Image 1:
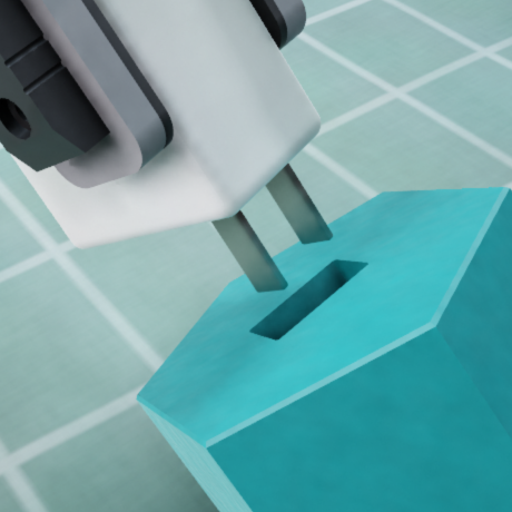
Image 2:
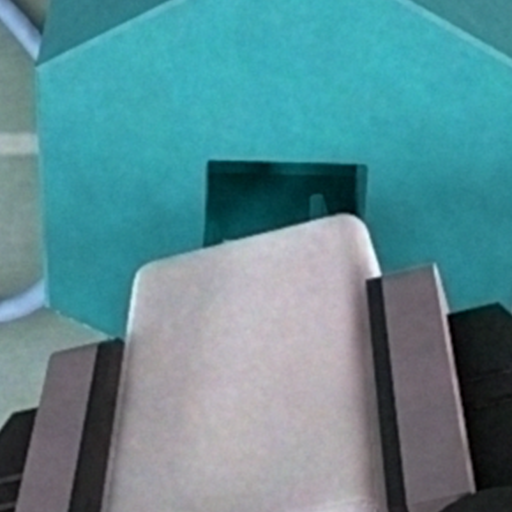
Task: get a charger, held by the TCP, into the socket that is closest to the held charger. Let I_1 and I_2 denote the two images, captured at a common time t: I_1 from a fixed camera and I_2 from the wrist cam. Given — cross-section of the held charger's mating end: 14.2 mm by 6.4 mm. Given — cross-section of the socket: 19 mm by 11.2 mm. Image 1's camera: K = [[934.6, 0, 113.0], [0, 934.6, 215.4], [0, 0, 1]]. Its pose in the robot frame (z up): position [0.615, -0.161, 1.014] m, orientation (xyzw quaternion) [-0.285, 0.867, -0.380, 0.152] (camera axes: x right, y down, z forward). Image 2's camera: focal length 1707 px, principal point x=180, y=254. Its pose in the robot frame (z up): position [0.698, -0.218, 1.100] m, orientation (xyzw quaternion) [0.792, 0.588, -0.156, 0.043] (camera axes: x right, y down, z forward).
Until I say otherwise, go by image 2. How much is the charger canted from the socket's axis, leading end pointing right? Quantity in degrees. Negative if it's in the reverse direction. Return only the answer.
0.7
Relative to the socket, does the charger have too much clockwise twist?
No.
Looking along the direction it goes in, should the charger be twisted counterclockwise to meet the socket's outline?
No.
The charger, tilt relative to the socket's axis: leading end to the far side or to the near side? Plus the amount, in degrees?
3.5° to the far side
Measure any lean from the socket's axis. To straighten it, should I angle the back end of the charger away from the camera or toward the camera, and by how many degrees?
Away from the camera, 3.5 degrees
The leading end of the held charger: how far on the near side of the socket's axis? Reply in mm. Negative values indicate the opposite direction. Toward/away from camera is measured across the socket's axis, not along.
-0.4
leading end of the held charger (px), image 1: x=296, y=264
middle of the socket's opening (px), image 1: x=307, y=298
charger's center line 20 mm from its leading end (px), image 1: x=229, y=159
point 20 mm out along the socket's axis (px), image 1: x=235, y=194
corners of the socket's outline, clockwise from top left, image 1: x=247, y=331, x=334, y=259, x=370, y=262, x=277, y=340
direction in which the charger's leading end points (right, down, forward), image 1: [0.55, 0.81, 0.21]
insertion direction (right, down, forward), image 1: [0.58, 0.80, 0.15]
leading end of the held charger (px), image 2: x=270, y=229
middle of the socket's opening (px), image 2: x=285, y=202
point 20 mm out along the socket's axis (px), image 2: x=287, y=302
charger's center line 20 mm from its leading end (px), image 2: x=268, y=324
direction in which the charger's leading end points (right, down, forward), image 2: [0.05, -0.52, 0.86]
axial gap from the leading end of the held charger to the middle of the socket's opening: 5.1 mm
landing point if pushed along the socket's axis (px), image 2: x=269, y=205
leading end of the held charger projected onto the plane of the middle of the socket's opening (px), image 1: x=314, y=290
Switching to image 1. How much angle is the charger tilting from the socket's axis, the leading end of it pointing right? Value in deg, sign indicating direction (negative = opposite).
-2.0
